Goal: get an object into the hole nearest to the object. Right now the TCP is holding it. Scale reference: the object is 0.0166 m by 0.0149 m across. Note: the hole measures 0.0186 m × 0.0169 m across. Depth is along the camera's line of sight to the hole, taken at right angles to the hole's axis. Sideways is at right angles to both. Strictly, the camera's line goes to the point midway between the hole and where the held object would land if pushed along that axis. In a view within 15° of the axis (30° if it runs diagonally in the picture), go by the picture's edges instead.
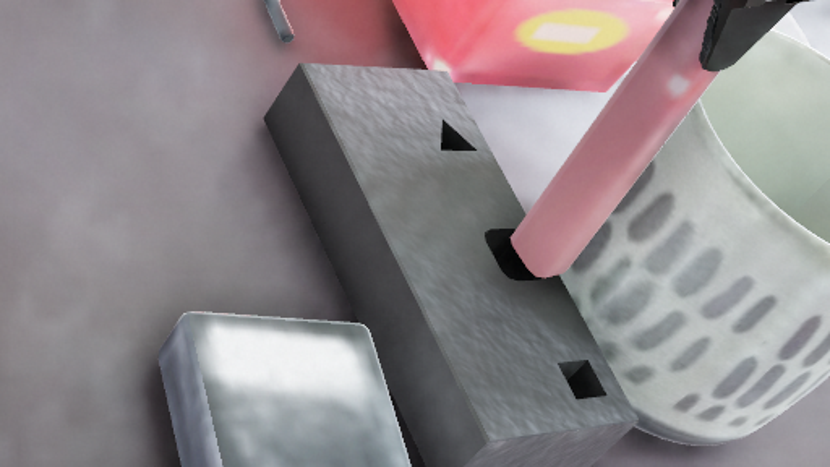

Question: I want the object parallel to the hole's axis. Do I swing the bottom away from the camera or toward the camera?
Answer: toward

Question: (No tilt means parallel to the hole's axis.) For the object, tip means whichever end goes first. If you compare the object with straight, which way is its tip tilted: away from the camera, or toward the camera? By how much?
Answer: Away from the camera, 5.0 degrees

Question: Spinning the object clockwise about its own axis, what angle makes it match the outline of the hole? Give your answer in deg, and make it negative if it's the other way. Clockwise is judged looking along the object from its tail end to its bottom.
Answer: 6.1

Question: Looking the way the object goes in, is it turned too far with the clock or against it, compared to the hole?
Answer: Against it

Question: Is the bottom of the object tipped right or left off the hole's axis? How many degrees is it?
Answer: right, 3.9°

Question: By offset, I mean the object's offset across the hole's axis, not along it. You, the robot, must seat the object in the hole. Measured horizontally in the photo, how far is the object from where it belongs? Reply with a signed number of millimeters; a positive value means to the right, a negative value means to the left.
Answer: +5.0 mm

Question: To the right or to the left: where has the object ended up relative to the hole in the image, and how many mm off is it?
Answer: To the right, 5.0 mm

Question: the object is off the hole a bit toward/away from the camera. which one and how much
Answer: away, 5.1 mm

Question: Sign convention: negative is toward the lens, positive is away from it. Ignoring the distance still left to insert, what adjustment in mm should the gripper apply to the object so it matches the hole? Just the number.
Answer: -5.1

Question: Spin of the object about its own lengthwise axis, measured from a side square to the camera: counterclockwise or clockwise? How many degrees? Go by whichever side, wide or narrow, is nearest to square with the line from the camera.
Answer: clockwise, 28.4°

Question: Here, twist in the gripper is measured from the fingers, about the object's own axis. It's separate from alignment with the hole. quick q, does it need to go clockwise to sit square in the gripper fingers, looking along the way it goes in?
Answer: yes

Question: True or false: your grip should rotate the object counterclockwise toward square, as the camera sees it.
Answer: False
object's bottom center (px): [539, 253]
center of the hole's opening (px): [515, 254]
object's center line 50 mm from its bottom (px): [623, 139]
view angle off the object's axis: 48.9°
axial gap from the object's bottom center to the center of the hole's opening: 2.3 mm
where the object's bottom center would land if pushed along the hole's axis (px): [535, 257]
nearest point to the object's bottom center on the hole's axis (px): [519, 249]
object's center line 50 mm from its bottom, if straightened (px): [639, 141]
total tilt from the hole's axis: 6.3°
